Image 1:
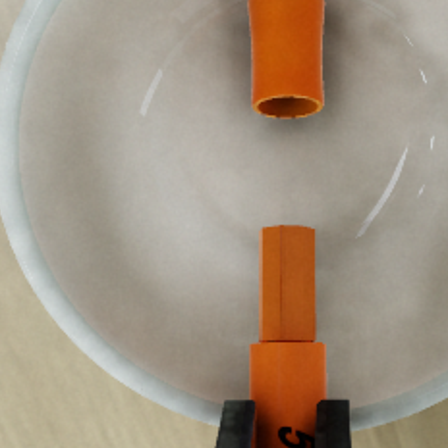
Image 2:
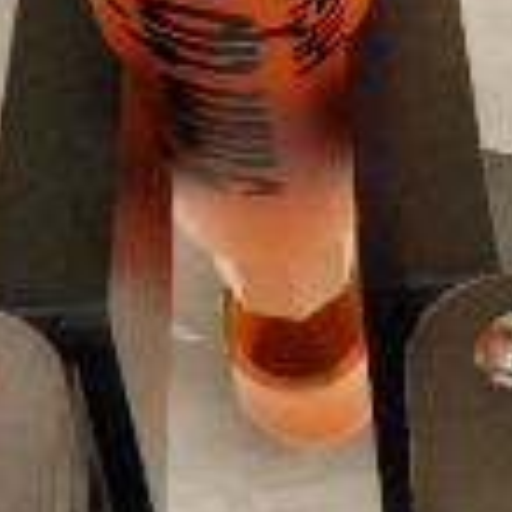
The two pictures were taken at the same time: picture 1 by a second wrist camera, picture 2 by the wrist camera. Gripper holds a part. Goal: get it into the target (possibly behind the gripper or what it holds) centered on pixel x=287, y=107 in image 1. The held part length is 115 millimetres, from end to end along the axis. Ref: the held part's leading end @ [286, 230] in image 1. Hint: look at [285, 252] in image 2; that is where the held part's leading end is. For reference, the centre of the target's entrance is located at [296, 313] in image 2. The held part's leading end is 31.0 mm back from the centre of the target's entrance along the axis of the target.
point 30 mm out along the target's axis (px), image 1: [289, 227]
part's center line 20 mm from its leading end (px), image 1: [287, 314]
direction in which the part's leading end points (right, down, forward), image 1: [0.00, -0.99, 0.13]
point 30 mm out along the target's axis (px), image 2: [279, 237]
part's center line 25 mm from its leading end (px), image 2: [270, 170]
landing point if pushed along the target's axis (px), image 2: [302, 329]
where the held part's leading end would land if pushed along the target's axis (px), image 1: [285, 104]
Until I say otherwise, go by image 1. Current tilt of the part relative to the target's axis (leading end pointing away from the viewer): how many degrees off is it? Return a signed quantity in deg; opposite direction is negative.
0.0
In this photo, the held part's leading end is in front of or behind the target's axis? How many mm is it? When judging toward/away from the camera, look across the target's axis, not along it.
1.8 mm in front
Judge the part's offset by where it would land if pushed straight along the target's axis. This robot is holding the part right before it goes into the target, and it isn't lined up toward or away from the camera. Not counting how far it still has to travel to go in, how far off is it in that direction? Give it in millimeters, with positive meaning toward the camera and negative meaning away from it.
+1.8 mm
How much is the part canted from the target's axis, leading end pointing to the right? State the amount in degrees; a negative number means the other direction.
+0.4
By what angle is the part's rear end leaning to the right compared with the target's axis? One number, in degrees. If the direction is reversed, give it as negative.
-0.4
